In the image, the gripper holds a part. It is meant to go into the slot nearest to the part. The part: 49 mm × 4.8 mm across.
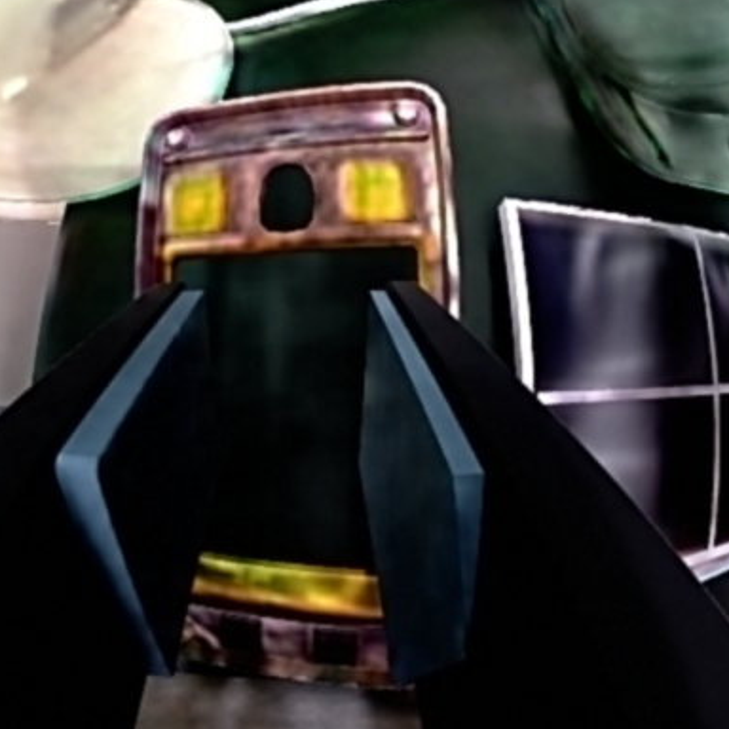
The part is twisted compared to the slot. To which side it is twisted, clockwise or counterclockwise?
Clockwise

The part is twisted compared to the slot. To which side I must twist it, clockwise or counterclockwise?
Counterclockwise

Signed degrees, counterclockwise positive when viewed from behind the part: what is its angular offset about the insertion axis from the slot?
-12.9

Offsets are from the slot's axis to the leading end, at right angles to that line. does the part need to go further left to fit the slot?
no

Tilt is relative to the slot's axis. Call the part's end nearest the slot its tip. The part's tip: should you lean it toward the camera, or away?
away

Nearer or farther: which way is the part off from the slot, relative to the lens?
Nearer

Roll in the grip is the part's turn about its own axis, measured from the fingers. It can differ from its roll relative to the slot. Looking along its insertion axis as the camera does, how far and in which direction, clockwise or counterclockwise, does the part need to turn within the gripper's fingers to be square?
It needs to turn 13.0° counterclockwise in the fingers.

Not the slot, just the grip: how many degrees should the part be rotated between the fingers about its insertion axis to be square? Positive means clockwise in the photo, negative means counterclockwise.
-13.0°
